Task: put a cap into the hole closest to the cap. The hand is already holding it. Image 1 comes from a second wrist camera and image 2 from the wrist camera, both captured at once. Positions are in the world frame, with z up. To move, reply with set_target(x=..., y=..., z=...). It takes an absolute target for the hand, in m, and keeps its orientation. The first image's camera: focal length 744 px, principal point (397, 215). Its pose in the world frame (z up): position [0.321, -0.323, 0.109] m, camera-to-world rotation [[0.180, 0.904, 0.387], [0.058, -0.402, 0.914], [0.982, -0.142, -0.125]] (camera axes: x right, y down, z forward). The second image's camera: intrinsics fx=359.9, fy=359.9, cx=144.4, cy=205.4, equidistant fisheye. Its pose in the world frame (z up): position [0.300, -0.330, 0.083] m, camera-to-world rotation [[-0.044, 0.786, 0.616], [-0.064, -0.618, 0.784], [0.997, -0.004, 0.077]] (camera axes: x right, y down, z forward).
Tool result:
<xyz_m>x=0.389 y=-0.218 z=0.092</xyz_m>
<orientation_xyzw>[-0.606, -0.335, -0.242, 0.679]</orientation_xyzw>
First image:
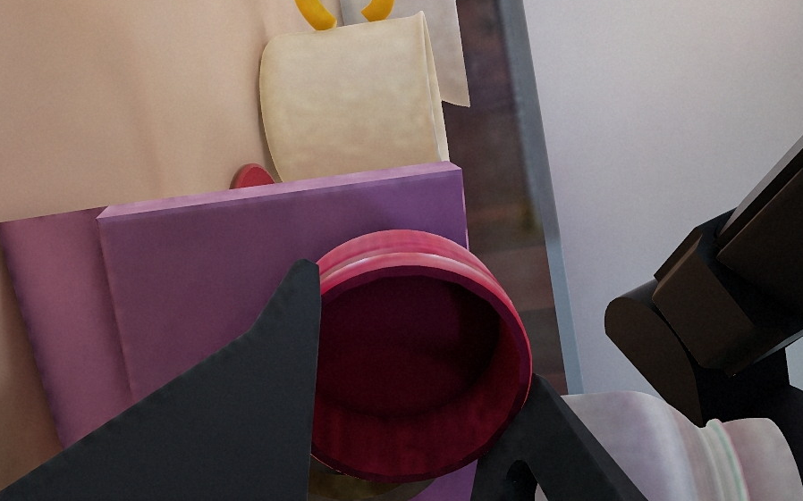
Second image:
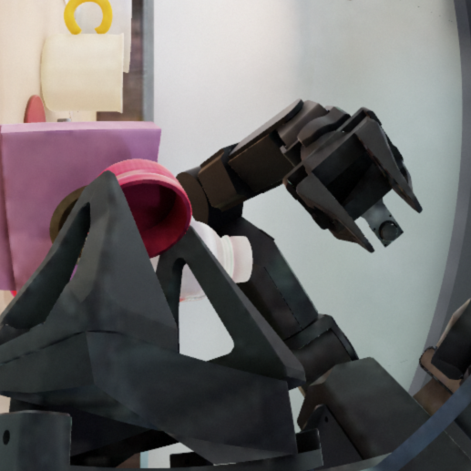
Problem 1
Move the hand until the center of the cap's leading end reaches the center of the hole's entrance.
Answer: set_target(x=0.423, y=-0.199, z=0.076)
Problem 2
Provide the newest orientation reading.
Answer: [-0.606, -0.335, -0.242, 0.679]
